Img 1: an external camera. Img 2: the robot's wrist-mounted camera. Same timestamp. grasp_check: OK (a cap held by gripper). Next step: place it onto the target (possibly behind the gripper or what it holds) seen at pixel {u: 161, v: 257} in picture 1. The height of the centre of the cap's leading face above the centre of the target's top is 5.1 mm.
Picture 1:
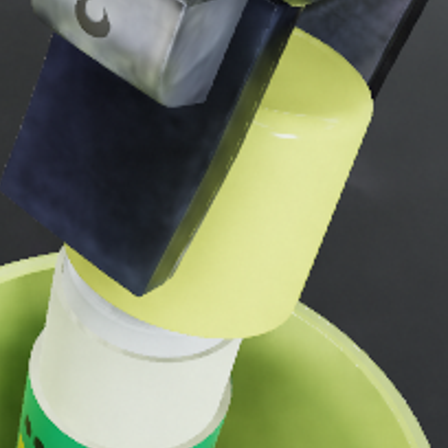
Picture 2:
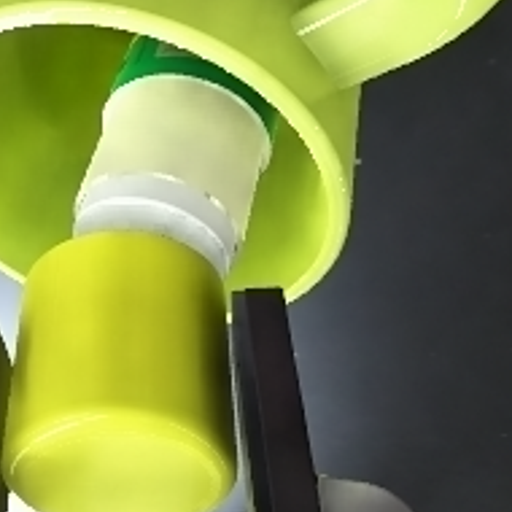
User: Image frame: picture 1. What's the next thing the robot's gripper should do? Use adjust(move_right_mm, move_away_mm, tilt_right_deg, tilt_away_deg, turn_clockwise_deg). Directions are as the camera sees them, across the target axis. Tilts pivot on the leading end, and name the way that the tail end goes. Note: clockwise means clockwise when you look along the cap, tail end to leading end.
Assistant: adjust(-2.7, 4.8, -3, -14, 0)
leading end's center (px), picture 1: (182, 262)
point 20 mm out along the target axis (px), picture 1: (189, 146)
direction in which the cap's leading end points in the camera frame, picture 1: [-0.31, 0.79, 0.52]
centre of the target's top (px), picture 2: (148, 255)
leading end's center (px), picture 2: (124, 297)
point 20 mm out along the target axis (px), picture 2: (113, 371)
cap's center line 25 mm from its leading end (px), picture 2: (120, 451)
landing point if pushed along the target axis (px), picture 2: (132, 271)
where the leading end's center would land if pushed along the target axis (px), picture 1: (175, 289)
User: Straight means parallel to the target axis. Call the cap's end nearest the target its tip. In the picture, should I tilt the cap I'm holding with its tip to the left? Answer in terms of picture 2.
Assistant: No
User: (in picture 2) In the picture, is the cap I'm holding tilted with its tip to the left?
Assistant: Yes
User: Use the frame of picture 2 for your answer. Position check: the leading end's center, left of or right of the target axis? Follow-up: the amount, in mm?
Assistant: left, 1.7 mm
